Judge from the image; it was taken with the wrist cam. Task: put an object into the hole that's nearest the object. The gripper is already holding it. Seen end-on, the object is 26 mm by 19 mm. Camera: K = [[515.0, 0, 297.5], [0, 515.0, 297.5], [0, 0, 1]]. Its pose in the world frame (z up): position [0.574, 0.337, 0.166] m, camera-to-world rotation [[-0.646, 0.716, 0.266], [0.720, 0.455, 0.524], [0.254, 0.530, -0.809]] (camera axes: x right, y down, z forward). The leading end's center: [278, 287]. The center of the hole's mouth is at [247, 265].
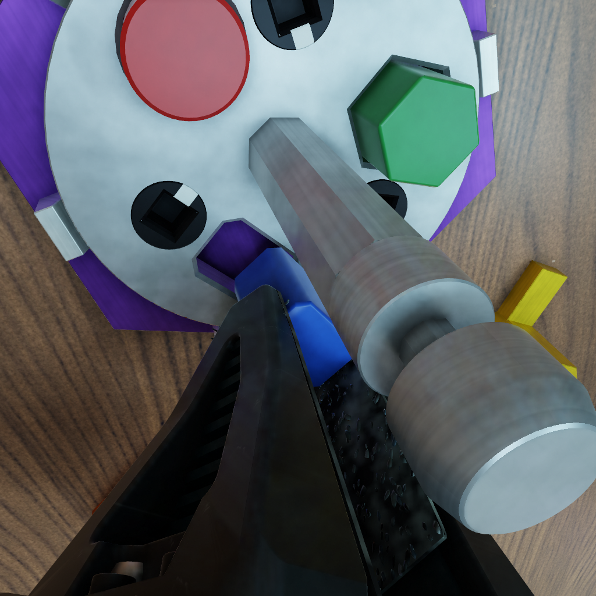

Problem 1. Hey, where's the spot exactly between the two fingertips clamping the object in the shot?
[298, 324]

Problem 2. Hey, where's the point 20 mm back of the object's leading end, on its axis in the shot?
[296, 323]

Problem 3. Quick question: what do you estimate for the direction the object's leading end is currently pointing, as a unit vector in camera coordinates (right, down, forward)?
[-0.27, -0.51, 0.82]

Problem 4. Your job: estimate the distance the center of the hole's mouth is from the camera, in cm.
15.5 cm

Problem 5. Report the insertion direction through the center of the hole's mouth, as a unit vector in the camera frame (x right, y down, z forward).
[-0.25, -0.53, 0.81]

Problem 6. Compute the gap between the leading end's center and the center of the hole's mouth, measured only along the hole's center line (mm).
3.1

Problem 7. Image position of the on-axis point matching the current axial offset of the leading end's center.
[249, 270]

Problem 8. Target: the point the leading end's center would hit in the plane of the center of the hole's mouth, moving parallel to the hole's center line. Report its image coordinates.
[276, 281]

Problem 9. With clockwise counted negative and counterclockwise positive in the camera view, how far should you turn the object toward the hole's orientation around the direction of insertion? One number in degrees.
+8°

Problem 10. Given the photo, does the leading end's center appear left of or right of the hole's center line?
Right

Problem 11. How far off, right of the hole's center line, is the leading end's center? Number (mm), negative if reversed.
+6.4

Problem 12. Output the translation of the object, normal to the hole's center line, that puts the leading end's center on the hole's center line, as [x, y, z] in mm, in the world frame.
[0.6, -11.2, 0.0]

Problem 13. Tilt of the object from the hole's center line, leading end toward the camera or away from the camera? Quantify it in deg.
1 deg away

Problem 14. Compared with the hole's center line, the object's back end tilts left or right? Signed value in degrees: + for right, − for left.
+1

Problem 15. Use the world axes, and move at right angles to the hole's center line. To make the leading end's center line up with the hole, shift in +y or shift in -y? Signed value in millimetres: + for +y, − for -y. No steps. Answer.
-11.2

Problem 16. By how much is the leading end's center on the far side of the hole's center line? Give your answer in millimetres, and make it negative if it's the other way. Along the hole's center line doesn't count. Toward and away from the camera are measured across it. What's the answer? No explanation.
+9.2

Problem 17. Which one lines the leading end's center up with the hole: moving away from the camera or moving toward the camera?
Toward

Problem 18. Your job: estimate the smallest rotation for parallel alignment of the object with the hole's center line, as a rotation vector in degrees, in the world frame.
[0, 2, 0]

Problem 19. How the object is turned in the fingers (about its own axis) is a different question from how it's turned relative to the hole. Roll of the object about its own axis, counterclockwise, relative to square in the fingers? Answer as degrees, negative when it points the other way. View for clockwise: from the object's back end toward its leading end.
-8
